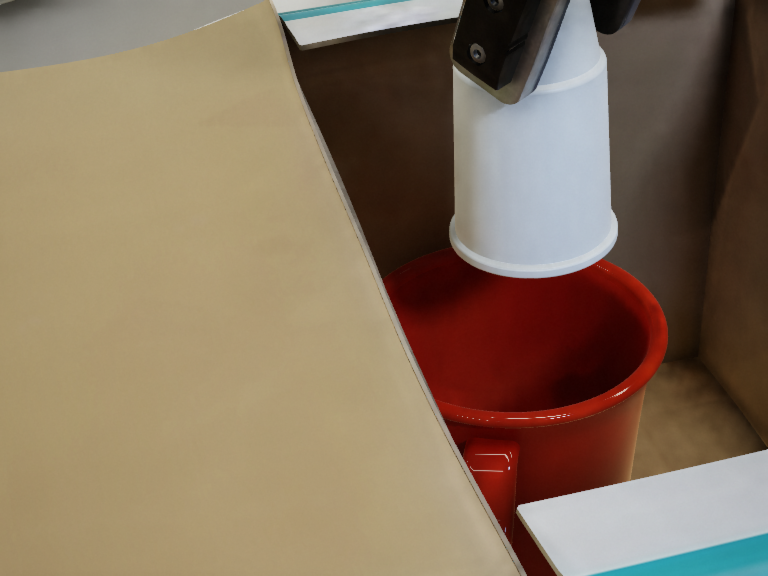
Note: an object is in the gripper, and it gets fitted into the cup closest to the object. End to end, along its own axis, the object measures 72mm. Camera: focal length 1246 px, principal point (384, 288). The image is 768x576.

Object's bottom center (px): (532, 236)
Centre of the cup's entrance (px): (509, 320)
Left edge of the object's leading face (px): (449, 237)
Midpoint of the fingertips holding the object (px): (537, 48)
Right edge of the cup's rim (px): (653, 322)
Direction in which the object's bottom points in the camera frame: [0.08, 0.83, 0.56]
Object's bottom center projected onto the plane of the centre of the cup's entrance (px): (531, 327)
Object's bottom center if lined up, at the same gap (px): (509, 229)
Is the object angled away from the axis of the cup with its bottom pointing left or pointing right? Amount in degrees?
Right, 2°
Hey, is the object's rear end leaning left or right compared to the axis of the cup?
Left
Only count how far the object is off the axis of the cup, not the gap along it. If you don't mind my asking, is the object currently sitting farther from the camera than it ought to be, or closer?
closer
